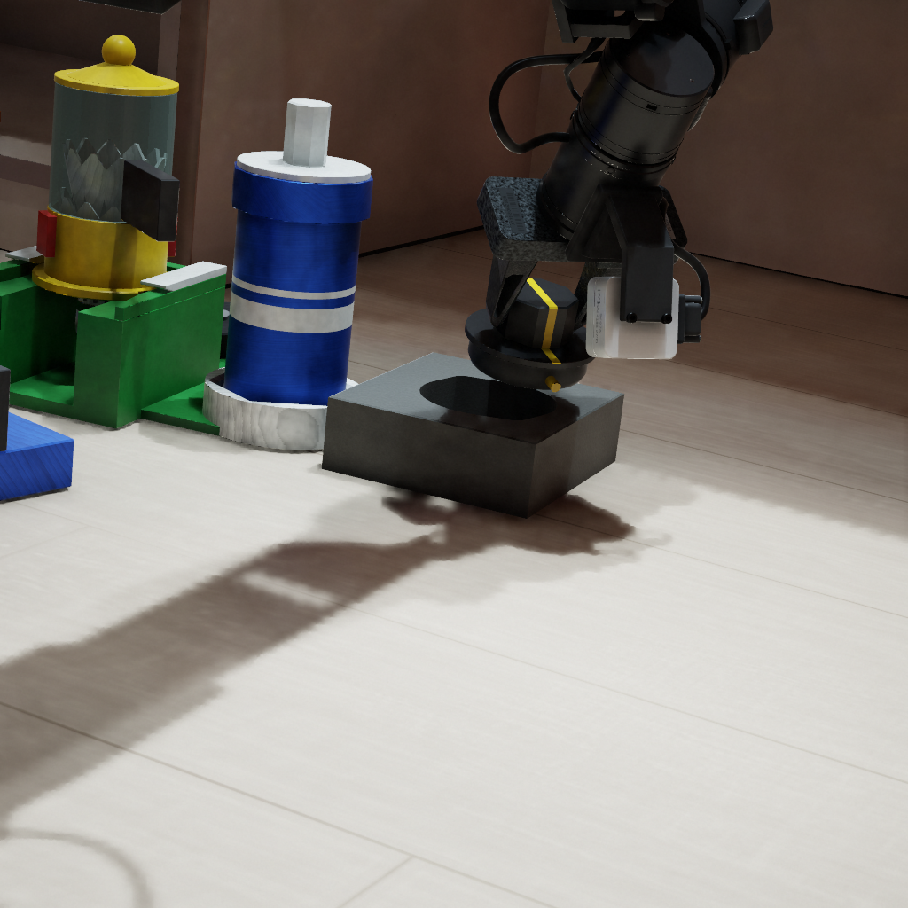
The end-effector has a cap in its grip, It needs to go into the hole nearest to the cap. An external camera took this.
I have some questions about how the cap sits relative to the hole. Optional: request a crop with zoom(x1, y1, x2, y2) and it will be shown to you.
zoom(360, 190, 730, 560)
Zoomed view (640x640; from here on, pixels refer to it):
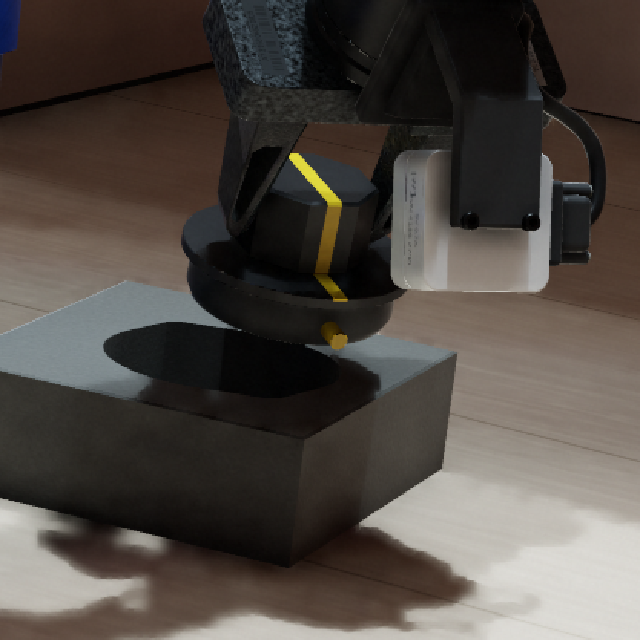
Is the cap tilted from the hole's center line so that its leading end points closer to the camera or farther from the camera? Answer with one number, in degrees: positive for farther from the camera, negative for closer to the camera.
9
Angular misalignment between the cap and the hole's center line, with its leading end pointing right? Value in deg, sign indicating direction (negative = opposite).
-4
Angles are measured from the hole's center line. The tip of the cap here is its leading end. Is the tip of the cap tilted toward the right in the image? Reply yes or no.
no
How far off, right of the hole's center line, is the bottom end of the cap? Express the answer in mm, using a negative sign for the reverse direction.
19.6
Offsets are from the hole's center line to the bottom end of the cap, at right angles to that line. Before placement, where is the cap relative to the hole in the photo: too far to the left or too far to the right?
It's too far to the right.
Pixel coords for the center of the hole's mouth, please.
x=222, y=358
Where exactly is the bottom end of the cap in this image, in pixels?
x=287, y=302
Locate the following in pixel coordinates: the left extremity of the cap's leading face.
x=188, y=285
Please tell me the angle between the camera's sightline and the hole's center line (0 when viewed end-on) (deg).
75°
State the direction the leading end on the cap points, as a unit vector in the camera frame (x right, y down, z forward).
[-0.16, 0.89, 0.44]
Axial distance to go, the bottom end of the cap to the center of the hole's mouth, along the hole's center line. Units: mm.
21.8 mm
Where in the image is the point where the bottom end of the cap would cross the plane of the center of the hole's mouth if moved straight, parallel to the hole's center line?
x=280, y=365
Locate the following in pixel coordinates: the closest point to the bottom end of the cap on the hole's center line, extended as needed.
x=229, y=296
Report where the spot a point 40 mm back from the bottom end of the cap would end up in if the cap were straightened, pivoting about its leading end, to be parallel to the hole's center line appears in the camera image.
x=301, y=186
